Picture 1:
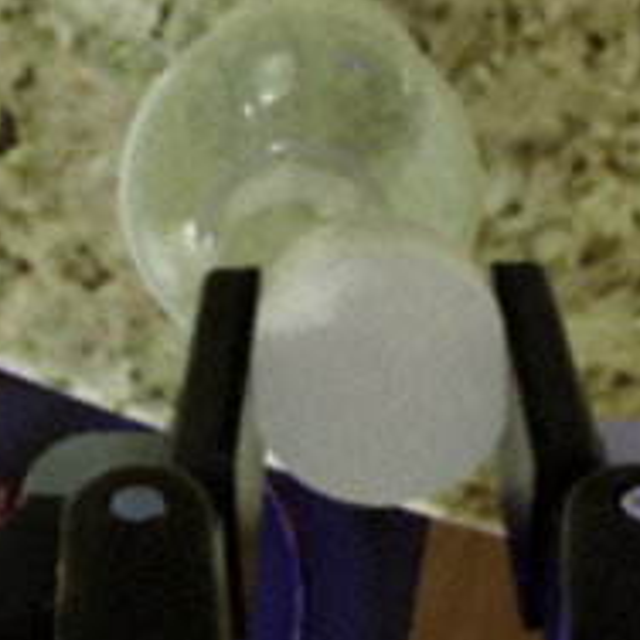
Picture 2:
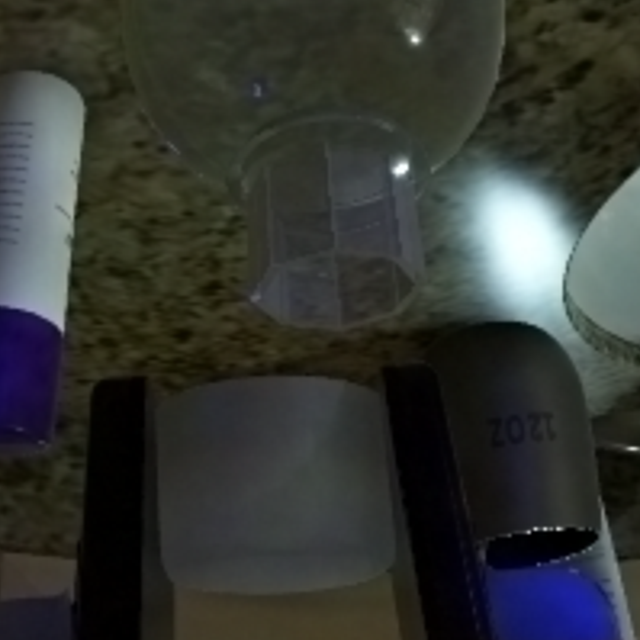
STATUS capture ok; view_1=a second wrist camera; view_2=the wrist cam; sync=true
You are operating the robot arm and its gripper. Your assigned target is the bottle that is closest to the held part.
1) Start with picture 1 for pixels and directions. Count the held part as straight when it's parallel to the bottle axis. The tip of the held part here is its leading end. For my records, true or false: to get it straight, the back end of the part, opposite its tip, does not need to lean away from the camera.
False
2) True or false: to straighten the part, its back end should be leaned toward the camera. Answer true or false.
false
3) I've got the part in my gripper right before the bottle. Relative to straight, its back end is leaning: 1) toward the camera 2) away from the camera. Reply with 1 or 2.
1
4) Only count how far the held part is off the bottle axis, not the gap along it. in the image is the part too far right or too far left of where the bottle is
too far right
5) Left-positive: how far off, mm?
-10 mm
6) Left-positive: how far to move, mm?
10 mm
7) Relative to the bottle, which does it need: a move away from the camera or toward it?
toward
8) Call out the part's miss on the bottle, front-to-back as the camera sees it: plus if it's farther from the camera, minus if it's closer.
+2 mm
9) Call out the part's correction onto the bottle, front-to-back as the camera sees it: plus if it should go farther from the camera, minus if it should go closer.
-2 mm
